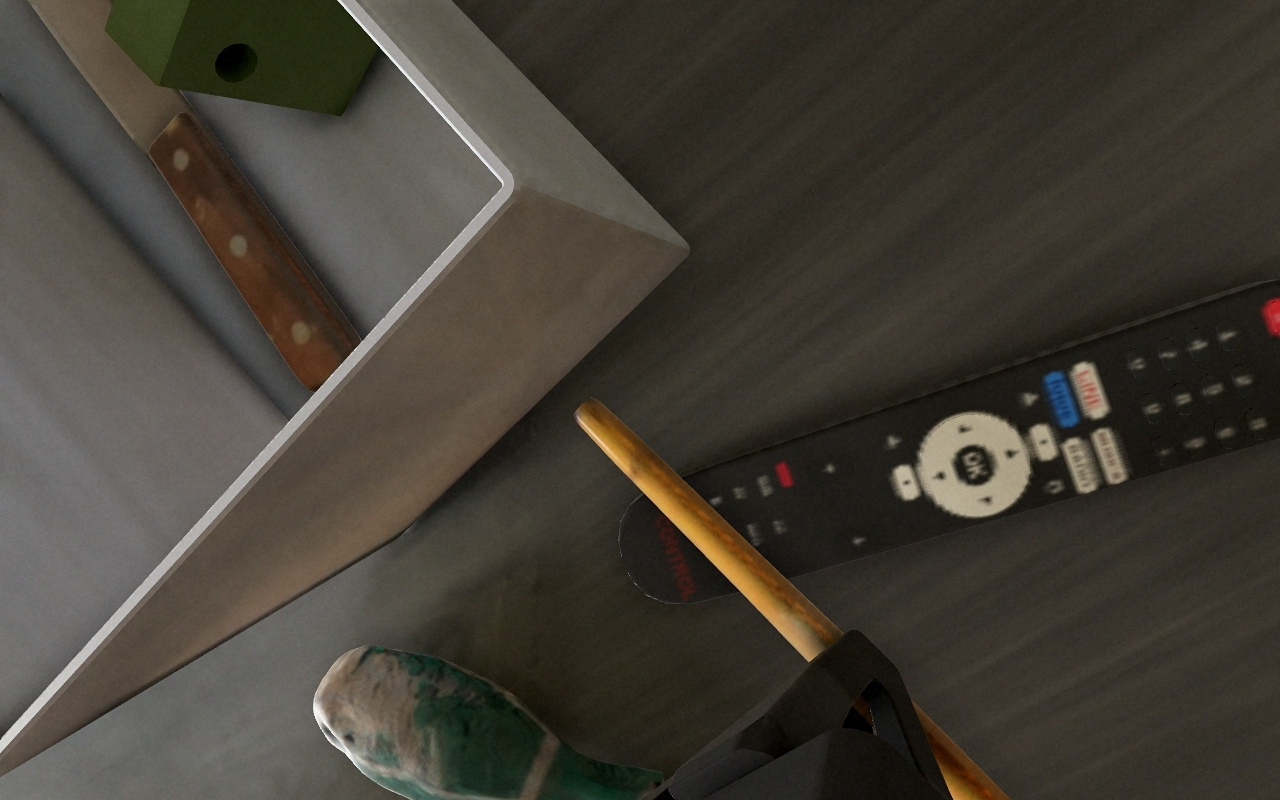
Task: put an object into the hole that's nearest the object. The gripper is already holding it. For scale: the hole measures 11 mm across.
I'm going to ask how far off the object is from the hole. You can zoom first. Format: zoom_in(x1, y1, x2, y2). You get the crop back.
zoom_in(150, 0, 750, 600)
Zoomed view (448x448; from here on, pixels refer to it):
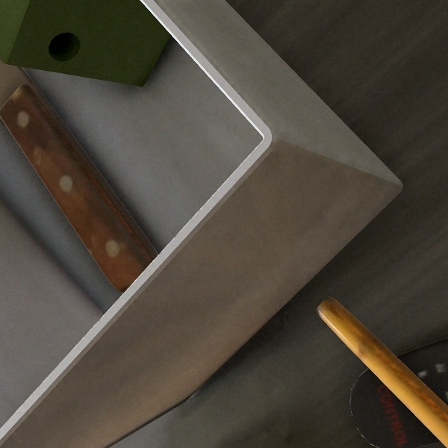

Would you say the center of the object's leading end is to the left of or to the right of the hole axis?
Right

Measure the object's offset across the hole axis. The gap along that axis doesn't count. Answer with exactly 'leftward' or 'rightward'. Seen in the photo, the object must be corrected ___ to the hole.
leftward

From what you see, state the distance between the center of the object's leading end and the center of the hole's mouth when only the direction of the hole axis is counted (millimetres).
122.8 mm

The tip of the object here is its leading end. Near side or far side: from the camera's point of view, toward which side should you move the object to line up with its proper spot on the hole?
Near side

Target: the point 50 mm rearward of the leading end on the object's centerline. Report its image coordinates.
(432, 411)

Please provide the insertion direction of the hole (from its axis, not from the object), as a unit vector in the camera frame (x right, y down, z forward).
[-0.69, -0.72, 0.08]

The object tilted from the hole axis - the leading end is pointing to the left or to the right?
Left

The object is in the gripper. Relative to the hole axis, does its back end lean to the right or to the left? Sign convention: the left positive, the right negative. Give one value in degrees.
-2

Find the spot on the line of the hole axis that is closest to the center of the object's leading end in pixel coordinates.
(313, 308)

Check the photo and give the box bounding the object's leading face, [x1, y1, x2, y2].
[314, 295, 330, 310]

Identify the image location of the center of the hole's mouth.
(64, 47)

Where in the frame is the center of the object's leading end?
(322, 303)

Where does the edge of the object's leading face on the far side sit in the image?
(323, 304)

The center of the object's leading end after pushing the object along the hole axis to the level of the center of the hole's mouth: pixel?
(82, 51)

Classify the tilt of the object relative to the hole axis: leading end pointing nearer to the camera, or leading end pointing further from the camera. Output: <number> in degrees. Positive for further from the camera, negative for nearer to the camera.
-1
